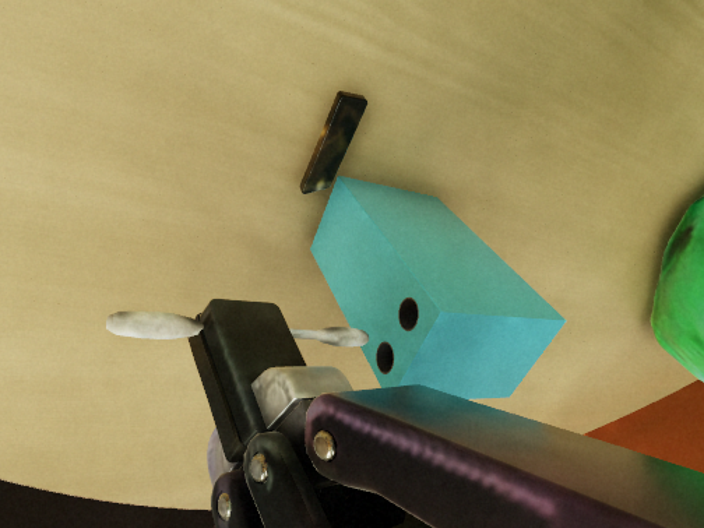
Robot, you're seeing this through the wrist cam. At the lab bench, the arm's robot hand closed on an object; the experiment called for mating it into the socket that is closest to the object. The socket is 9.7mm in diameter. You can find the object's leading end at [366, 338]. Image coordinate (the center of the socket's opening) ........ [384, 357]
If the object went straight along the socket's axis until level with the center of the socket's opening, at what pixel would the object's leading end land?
[382, 338]
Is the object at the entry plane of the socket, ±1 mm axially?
No
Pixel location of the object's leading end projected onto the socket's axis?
[369, 357]
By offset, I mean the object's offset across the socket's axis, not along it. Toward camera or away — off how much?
1.7 mm away from the camera.
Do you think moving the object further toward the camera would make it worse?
No
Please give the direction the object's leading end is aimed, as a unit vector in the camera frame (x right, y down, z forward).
[0.72, 0.16, 0.68]
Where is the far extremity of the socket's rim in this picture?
[376, 357]
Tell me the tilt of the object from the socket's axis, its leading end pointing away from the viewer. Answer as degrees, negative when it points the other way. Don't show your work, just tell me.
15
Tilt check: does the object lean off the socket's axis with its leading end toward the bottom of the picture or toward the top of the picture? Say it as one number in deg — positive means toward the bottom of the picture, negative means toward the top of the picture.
1
